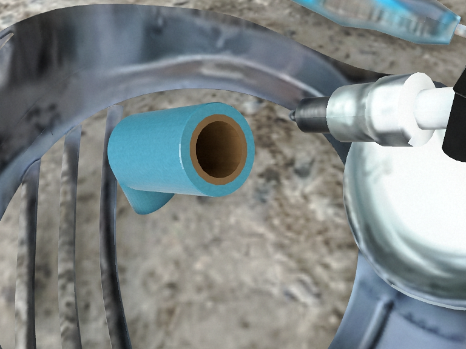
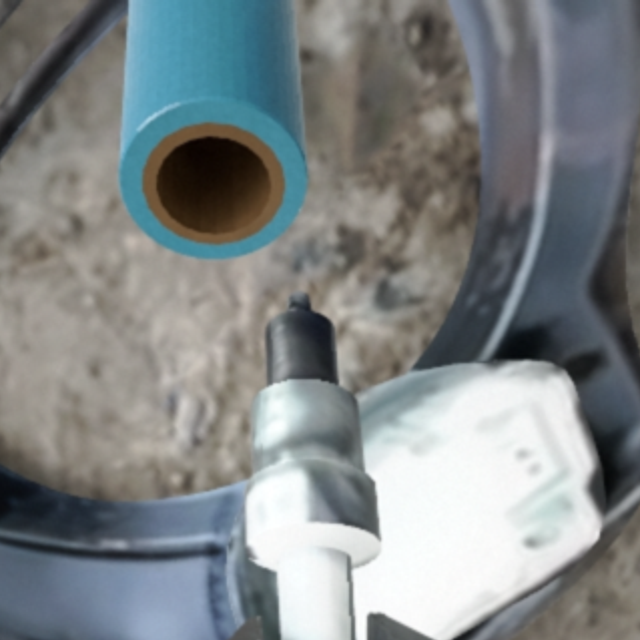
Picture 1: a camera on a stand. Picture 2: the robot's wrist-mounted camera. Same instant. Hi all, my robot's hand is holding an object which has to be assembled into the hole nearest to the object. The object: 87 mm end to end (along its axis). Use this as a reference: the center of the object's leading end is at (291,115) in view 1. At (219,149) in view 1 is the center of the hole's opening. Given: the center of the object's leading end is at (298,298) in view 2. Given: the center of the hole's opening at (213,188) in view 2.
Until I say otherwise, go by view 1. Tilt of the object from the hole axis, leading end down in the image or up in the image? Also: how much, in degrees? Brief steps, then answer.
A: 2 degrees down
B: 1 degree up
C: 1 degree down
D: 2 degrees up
Leading end at (291,115)
50 mm back along its center line: (420,109)
If it were straight, that would be at (417,104)
The difference has a component of 5.4 px down in the image
At about 3.51 px/mm, that's 5.4 / 3.51 = 1.5 mm
Its tail end leans asin(1.5 / 50) = 2° that way, so its leading end points up in the image
Final answer: D
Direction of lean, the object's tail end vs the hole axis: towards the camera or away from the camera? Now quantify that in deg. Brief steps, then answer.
If it were straight, the object would be seen about 45° from end-on
It's seen about 47° from end-on
Its tail end leans 47 - 45 = 2° away from the camera, so its leading end points towards the camera
Final answer: 2 degrees away
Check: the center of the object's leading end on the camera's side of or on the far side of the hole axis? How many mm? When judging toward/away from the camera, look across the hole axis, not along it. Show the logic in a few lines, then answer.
View 1: leading end at (291,115), hole at (219,149)
View 2: leading end at (298,298), hole at (213,188)
Let g be the gap along the axis, d the offset away from view 1's camera, and s the offset downward in view 1
s ≈ -11.0 mm
In view 1 it looks 26.3 mm out along the axis: 0.61 g + 0.79 d + 0.03 s = 26.3
In view 2 it looks 15.2 mm across the axis (right is positive): 0.78 d - 0.62 s = 15.2
Solving: g = 29.7 mm, d = 10.7 mm
Final answer: 10.7 mm to the far side
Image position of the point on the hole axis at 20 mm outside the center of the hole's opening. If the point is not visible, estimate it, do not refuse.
(253,148)
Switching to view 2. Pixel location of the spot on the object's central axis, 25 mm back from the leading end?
(305,417)
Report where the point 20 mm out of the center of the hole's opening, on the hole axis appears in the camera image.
(214,265)
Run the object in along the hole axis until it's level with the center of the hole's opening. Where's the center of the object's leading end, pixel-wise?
(291,180)
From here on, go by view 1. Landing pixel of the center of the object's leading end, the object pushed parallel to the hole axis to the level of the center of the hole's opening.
(239,120)
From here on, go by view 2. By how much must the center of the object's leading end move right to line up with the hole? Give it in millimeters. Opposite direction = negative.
-15.3
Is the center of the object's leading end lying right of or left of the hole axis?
Right
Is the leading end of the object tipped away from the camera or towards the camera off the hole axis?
Towards
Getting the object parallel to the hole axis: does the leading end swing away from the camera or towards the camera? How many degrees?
3 degrees away
